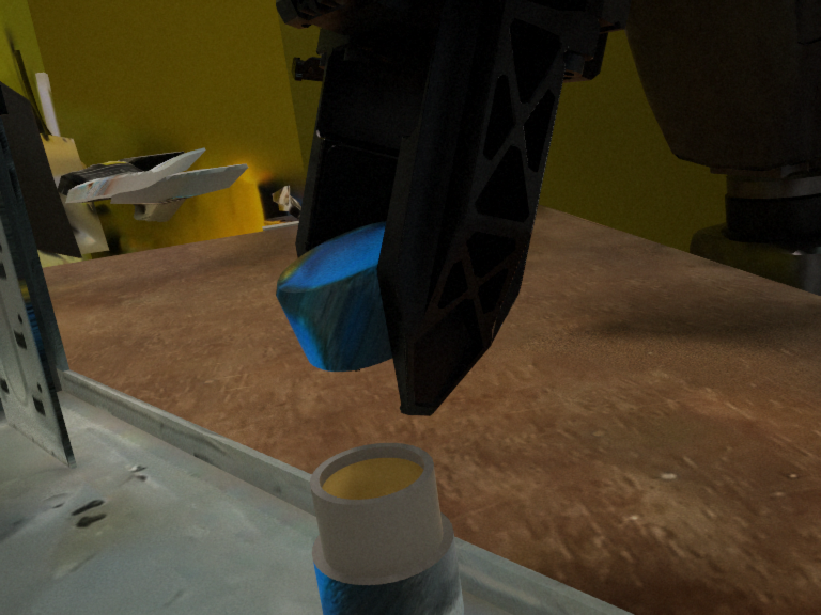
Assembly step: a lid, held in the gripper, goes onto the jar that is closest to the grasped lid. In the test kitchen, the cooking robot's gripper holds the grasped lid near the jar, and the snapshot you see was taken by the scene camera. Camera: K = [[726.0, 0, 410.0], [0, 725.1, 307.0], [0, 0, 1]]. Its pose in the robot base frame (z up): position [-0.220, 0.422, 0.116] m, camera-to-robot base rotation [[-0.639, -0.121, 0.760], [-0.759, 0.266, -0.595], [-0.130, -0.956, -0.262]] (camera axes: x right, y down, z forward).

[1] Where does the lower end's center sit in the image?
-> (378, 329)
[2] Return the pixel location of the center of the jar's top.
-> (371, 471)
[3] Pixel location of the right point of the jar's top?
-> (433, 460)
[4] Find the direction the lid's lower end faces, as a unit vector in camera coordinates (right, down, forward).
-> [0.36, 0.85, 0.39]
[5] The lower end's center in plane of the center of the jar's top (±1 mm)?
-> no
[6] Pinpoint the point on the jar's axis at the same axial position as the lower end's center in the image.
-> (351, 345)
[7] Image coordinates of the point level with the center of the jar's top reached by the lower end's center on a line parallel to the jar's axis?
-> (396, 449)
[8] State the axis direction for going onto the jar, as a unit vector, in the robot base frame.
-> [0.00, 0.00, -1.00]
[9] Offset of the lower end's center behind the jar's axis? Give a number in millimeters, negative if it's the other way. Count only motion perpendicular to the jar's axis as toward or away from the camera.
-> +8.6
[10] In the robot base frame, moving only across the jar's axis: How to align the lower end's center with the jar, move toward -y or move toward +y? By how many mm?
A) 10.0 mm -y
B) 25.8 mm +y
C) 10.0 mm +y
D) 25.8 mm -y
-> C
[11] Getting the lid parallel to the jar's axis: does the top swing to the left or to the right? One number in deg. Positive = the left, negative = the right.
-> -15
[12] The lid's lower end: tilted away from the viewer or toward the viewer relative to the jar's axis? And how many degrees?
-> 8 degrees away
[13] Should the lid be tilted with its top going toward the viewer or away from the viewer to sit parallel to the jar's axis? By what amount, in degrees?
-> 8 degrees away
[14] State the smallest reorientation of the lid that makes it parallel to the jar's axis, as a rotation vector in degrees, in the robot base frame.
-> [16, -2, 0]
